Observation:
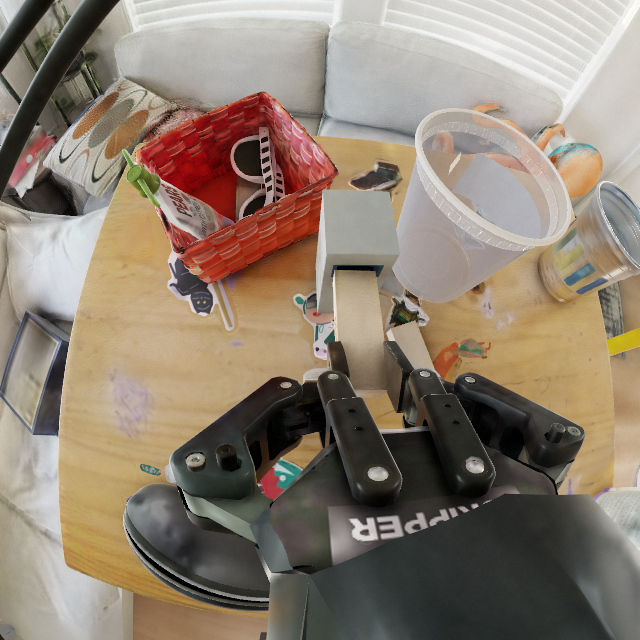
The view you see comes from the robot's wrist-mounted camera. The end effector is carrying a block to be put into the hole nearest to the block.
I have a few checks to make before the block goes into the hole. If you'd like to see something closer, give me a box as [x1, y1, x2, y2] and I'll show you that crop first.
[260, 250, 470, 460]
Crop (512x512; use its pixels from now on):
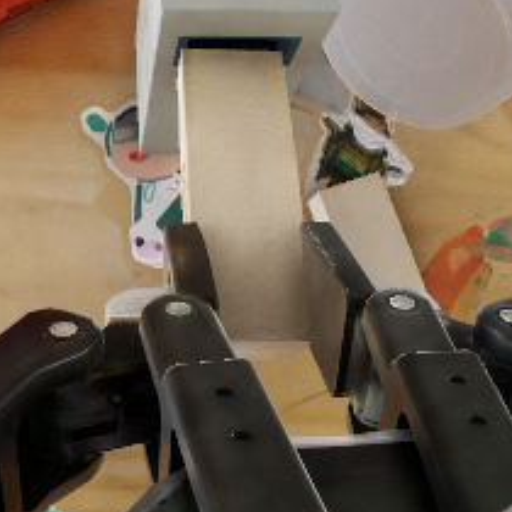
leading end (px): (228, 65)
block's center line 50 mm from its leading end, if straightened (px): (242, 261)

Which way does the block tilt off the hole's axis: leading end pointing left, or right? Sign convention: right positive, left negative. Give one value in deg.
0
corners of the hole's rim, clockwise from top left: (188, 38), (291, 39), (279, 64), (183, 63)

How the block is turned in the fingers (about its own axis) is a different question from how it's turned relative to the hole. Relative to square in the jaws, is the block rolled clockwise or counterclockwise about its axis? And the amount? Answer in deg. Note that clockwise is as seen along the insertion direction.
0°
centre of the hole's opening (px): (236, 51)
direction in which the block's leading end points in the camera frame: [-0.01, -0.87, 0.50]

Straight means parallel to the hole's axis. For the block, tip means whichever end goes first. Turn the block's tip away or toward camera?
toward

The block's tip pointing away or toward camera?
away

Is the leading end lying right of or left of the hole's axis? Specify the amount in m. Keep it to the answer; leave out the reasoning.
left, 0.002 m

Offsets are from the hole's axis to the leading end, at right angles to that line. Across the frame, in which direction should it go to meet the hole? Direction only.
right
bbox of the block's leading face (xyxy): [177, 47, 282, 82]
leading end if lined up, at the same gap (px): (237, 64)

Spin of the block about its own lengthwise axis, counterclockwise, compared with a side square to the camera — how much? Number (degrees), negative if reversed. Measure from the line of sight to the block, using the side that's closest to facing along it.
-10
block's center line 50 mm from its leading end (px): (243, 246)
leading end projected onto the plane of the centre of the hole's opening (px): (227, 52)
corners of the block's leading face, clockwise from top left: (181, 47), (282, 50), (272, 82), (177, 80)
